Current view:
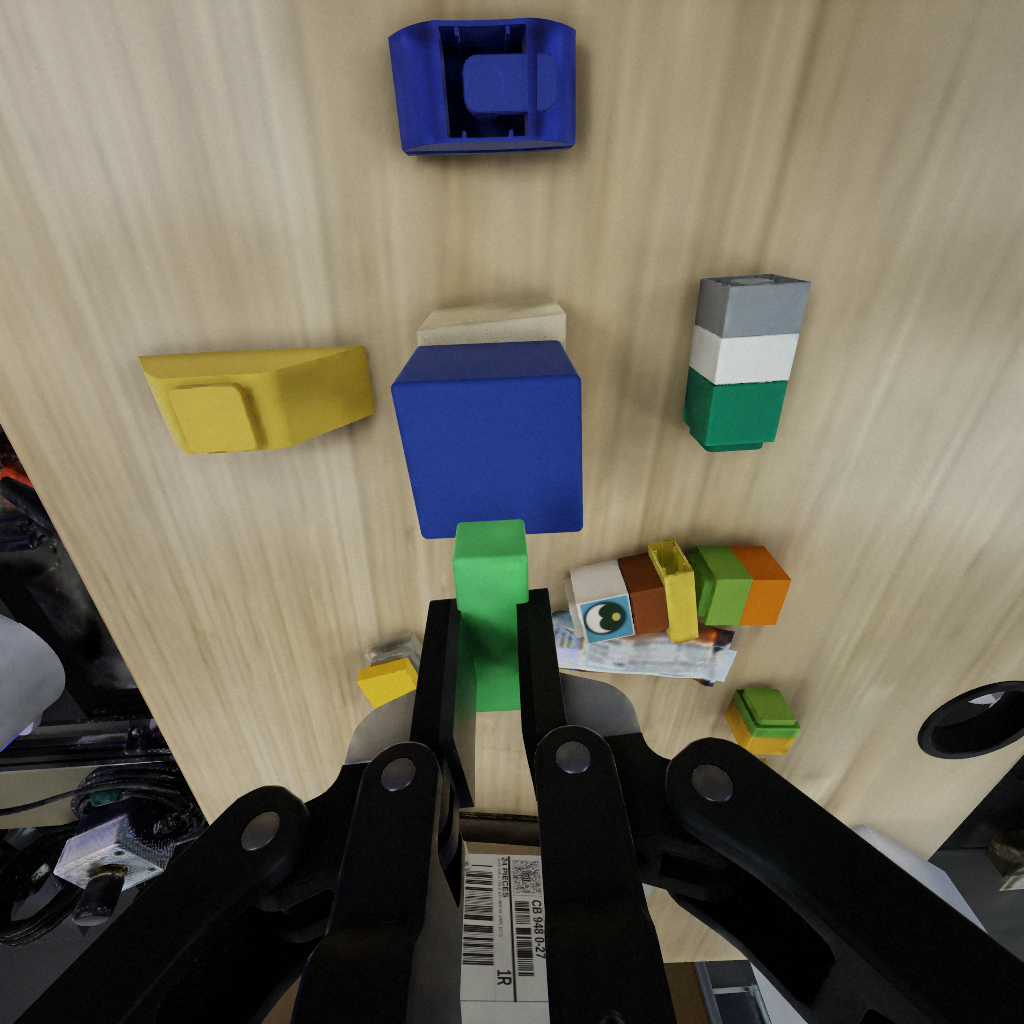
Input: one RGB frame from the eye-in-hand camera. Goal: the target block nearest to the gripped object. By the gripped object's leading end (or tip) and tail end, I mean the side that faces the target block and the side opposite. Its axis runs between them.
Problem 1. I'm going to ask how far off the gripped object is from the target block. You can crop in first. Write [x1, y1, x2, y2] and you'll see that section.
[240, 310, 660, 730]
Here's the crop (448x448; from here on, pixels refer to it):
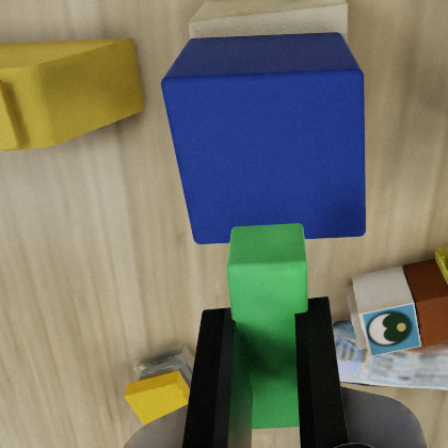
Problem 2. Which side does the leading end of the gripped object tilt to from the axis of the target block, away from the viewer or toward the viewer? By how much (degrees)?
0°
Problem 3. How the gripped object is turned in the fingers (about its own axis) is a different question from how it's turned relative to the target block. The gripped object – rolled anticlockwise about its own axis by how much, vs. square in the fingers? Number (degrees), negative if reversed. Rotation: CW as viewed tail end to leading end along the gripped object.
-5
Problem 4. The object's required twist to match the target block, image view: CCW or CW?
CCW
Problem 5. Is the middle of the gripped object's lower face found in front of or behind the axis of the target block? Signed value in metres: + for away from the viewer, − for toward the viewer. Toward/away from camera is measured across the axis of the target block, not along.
0.022
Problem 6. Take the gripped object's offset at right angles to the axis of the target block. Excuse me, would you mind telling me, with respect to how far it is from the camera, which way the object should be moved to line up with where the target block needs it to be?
Nearer the camera
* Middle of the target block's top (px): (272, 166)
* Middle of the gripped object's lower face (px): (272, 310)
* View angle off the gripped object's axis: 40°
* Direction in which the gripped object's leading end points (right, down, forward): [-0.04, -0.51, 0.86]
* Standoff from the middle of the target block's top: 0.034 m
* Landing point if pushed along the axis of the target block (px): (271, 233)
